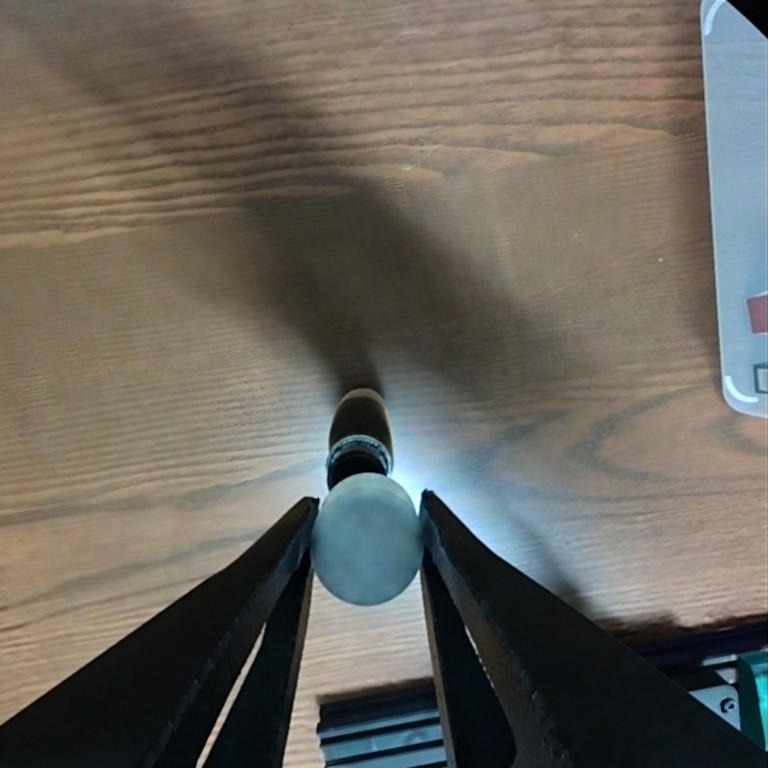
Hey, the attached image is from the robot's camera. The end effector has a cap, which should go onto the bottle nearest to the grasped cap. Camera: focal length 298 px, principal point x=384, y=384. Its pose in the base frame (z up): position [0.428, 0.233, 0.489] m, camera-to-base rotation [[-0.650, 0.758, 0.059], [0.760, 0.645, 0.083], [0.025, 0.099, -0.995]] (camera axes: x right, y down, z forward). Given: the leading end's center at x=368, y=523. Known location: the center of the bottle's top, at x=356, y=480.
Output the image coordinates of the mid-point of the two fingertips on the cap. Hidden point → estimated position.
x=368, y=509
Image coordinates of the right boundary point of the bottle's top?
x=387, y=483
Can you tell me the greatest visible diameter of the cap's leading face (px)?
103
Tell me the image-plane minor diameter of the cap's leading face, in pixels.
98
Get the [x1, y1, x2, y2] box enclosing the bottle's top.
[326, 450, 387, 509]
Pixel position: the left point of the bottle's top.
x=326, y=477
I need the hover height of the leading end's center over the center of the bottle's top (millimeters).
29.6
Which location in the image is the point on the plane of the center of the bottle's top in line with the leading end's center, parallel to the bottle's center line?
x=370, y=481
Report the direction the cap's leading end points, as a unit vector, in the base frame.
[0.15, 0.11, -0.98]
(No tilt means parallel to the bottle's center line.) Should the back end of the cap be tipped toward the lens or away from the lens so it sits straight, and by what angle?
Away from the lens, 11°
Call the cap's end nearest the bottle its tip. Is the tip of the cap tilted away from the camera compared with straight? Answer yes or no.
yes
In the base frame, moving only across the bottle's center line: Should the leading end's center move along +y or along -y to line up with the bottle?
-y
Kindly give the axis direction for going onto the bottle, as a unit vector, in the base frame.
[0.00, 0.00, -1.00]
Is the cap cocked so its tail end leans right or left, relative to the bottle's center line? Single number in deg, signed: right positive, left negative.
0
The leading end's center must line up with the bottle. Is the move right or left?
Left
